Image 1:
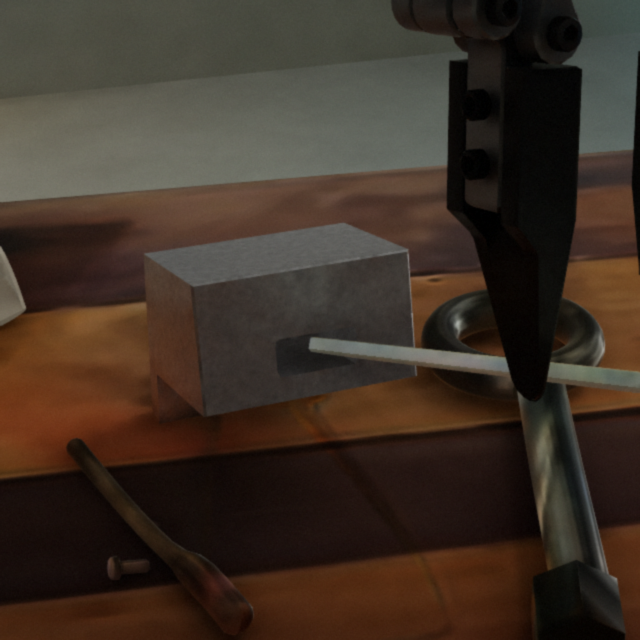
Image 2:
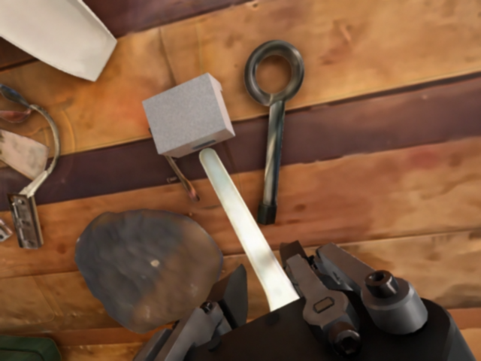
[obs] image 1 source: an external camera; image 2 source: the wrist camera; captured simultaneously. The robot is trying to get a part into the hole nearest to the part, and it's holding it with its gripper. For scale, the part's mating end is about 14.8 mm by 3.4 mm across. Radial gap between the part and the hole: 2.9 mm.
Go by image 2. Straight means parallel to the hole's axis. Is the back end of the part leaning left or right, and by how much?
Right, 10°

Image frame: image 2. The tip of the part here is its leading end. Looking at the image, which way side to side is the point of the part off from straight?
Left

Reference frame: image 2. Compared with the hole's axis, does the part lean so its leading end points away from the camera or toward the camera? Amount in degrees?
Away, 10°

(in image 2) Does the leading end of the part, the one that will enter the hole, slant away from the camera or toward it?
away

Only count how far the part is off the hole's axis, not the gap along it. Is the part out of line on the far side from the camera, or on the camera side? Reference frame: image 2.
On the camera side, 2.3 mm.

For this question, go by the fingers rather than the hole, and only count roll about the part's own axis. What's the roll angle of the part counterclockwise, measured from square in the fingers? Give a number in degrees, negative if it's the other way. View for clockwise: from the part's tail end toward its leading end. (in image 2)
-16

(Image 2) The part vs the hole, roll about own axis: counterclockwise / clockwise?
Clockwise

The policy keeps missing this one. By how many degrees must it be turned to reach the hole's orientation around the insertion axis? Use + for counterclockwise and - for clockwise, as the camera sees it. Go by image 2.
19°
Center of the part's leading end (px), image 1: [323, 346]
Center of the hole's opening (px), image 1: [317, 351]
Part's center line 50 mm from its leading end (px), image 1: [451, 361]
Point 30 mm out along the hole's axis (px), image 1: [366, 382]
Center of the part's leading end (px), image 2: [204, 149]
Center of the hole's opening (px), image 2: [203, 144]
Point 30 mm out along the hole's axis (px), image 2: [215, 180]
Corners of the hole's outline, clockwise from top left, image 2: [189, 148], [213, 139], [216, 141], [194, 149]
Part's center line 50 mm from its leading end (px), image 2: [233, 204]
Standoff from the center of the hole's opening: 4.3 mm
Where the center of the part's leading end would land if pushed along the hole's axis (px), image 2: [202, 144]
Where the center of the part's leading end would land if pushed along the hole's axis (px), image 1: [316, 342]

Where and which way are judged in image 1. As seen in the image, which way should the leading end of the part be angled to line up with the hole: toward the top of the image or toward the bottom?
top

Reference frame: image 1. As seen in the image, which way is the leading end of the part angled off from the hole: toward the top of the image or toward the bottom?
bottom
